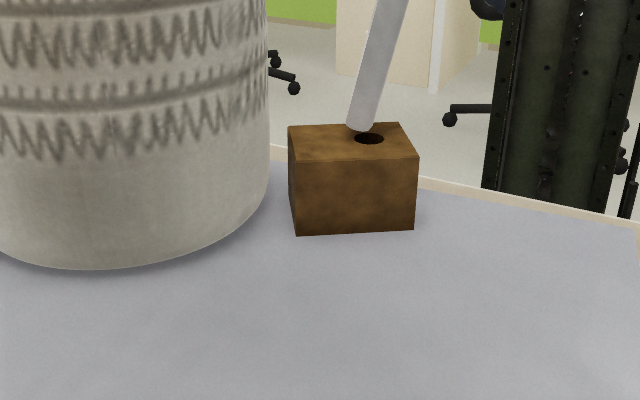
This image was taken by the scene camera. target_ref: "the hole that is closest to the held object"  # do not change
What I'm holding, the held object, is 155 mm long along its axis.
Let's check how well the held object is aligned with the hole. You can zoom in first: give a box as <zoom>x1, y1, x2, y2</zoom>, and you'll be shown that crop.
<zoom>300, 30, 440, 170</zoom>
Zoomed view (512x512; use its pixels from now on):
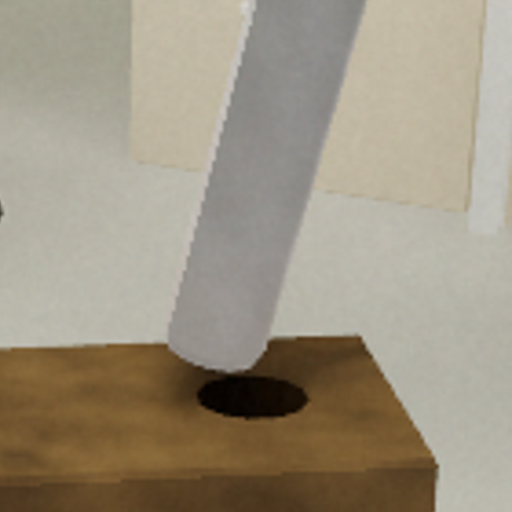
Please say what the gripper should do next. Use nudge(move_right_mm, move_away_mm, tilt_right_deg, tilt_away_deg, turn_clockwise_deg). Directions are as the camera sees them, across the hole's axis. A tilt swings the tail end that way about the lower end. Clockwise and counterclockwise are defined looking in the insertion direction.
nudge(3.4, -0.7, -13, 3, 0)
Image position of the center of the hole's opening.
(252, 396)
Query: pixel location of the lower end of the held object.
(209, 354)
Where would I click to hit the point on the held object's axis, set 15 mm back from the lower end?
(260, 171)
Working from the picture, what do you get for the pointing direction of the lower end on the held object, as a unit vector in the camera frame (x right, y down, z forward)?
[-0.22, 0.83, 0.51]
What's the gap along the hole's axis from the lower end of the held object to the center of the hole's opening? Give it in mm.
3.1 mm
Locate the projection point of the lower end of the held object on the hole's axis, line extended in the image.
(254, 359)
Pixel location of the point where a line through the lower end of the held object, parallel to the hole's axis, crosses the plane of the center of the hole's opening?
(207, 391)
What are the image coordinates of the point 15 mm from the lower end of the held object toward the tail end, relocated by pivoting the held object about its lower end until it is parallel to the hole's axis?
(215, 162)
